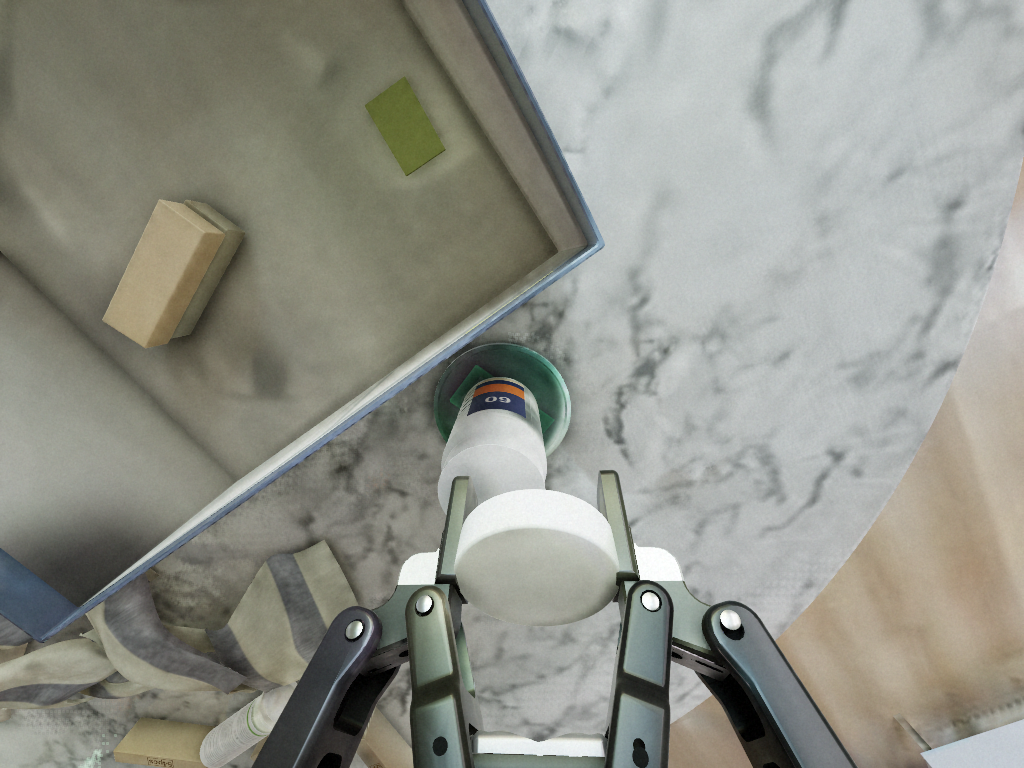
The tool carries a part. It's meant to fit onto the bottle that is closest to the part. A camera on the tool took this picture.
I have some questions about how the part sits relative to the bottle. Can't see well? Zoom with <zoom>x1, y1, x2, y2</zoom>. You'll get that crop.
<zoom>410, 370, 700, 660</zoom>
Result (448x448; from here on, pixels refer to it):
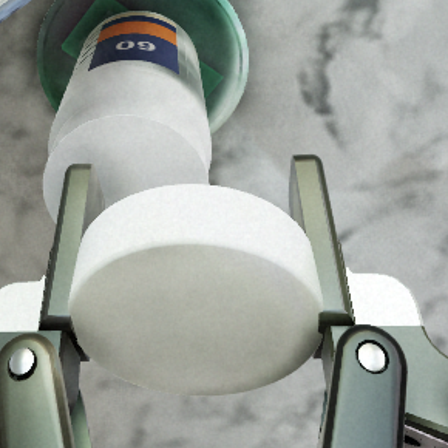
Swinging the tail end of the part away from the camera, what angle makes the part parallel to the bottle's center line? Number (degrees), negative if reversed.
-13
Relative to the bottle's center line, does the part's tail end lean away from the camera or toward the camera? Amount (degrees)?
Away, 13°
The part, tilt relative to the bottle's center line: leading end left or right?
Right
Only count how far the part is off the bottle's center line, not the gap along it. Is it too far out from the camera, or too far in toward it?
Too far in toward the camera, 0.9 mm.
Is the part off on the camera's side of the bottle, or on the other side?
the camera's side
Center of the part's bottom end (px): x=195, y=268
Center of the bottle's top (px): x=125, y=190
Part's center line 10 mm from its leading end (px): x=195, y=312
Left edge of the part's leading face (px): x=78, y=262
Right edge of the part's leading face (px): x=313, y=275
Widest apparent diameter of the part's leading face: 235 px
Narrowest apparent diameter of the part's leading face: 154 px
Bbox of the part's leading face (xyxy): [78, 183, 313, 338]
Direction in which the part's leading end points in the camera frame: [0.06, -0.50, 0.86]
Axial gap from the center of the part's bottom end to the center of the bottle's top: 30.5 mm
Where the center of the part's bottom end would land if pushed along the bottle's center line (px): x=188, y=188
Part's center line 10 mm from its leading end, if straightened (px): x=197, y=304
